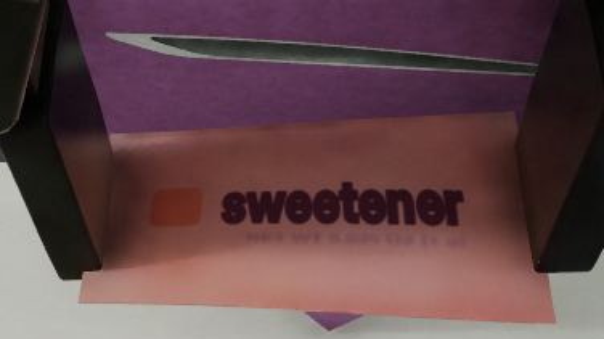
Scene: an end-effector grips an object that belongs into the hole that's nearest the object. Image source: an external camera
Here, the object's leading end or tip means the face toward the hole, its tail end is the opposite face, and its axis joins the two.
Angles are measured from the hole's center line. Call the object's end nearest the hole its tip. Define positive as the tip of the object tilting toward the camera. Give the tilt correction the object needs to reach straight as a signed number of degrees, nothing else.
4

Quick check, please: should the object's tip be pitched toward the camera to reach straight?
Yes

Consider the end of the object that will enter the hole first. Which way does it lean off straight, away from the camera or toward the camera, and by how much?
Away from the camera, 4°

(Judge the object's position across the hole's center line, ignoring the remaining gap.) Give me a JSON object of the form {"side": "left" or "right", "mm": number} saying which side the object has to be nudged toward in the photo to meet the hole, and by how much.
{"side": "right", "mm": 4.3}

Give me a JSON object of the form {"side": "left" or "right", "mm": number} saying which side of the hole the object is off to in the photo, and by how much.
{"side": "left", "mm": 4.3}

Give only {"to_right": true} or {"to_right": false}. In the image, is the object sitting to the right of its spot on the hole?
{"to_right": false}

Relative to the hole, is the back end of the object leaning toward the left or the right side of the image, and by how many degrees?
Toward the right side, 9 degrees

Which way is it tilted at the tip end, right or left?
left

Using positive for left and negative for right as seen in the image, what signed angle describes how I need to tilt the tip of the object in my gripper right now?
-9°

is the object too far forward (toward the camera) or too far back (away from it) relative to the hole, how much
too far forward, 1.9 mm
